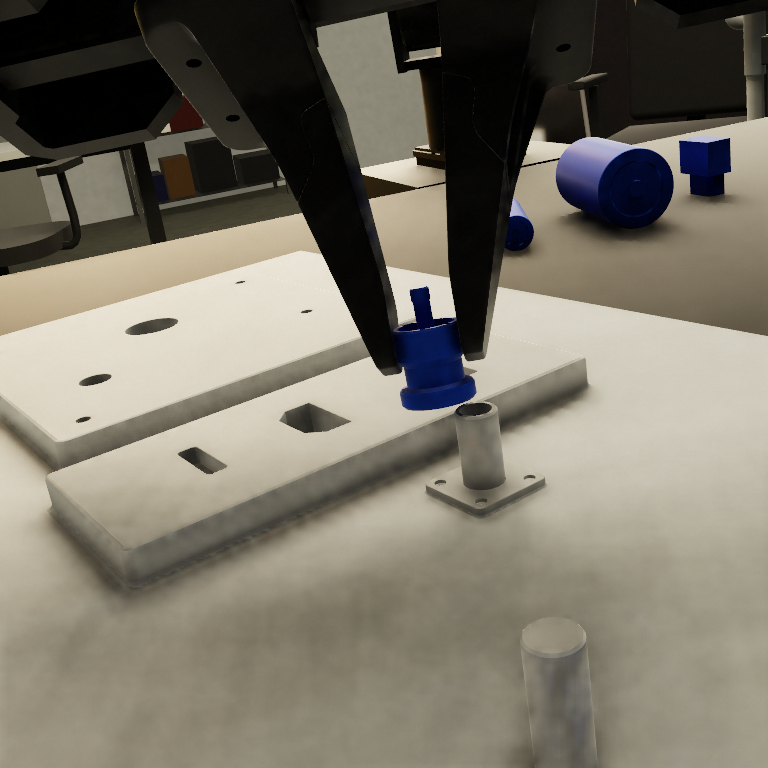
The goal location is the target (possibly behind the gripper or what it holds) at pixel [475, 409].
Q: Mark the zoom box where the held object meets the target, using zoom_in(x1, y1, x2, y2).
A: zoom_in(310, 240, 530, 460)
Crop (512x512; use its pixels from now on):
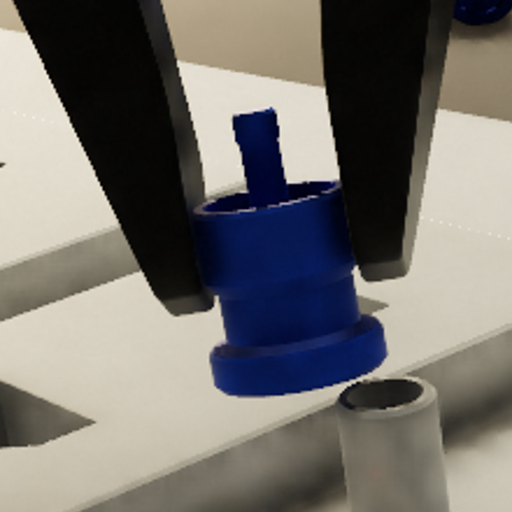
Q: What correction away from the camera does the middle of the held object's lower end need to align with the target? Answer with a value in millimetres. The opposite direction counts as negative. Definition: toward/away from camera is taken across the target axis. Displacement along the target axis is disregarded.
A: -2
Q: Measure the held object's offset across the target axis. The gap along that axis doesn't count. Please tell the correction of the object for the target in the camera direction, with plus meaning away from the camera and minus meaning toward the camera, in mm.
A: -2 mm
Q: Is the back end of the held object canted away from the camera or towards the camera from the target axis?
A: away
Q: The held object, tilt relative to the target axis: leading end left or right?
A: right
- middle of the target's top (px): [385, 393]
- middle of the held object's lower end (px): [301, 373]
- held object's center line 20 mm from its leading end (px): [257, 135]
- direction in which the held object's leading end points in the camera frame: [0.19, 0.96, 0.19]
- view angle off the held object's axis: 78°
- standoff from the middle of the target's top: 2 mm
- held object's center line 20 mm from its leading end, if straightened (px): [269, 141]
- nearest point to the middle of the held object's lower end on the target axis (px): [382, 370]
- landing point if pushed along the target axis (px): [305, 397]
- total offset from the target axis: 7 mm
